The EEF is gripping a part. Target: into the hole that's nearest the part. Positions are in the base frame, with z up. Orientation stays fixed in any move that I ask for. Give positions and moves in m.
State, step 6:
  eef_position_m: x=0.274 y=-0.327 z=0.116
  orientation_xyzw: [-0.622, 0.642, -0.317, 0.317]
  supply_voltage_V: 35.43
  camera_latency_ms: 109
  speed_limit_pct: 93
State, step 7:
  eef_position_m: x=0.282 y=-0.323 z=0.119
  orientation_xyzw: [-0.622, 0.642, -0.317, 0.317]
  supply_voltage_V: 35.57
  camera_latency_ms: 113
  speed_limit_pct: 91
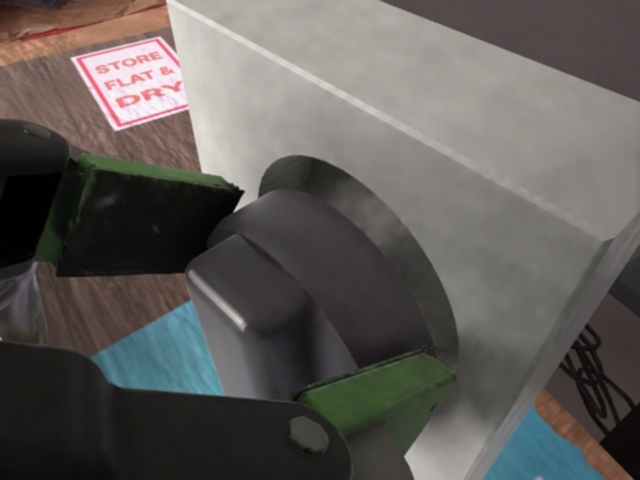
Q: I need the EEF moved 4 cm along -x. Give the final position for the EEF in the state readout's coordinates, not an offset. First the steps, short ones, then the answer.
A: Now at x=0.282 y=-0.323 z=0.119
Move by x=-0.040 y=0.000 z=0.000
x: 0.282 - 0.040 = 0.242
y: -0.323 + 0.000 = -0.323
z: 0.119 + 0.000 = 0.119
=> x=0.242 y=-0.323 z=0.119
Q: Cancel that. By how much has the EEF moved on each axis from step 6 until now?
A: x=0.008 y=0.004 z=0.003
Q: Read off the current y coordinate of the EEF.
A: -0.323
